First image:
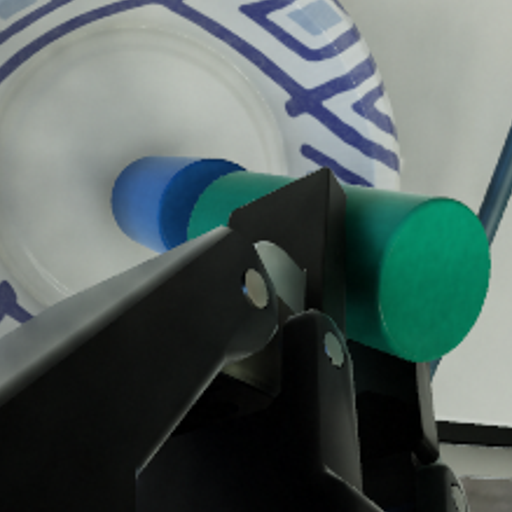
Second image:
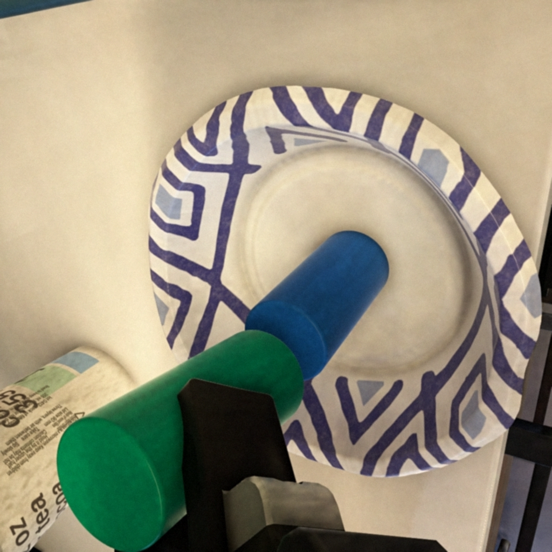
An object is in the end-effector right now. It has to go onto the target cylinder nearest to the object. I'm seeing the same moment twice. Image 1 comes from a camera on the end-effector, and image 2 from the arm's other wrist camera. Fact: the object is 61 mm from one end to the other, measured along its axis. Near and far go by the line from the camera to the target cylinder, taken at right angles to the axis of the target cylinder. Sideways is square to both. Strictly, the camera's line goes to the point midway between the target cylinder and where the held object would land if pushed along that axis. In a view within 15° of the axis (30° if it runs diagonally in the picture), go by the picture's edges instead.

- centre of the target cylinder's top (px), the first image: (216, 217)
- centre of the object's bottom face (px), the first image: (239, 232)
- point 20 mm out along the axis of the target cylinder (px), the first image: (244, 224)
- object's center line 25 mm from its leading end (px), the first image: (307, 249)
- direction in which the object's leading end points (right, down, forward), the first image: [-0.61, -0.17, 0.78]
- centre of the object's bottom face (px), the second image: (260, 376)
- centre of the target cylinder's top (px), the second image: (283, 343)
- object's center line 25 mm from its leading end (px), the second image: (210, 412)
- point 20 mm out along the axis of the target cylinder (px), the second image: (250, 378)
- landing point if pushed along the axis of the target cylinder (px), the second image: (289, 344)
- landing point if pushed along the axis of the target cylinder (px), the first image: (214, 225)
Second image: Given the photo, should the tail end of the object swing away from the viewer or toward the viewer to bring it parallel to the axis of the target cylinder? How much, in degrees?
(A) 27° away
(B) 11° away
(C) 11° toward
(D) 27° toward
B
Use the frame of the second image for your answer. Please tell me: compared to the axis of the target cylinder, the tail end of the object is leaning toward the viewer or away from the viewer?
toward
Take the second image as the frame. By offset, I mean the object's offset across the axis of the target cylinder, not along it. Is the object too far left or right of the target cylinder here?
right
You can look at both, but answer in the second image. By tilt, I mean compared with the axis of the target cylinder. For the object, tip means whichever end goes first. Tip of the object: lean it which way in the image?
Left
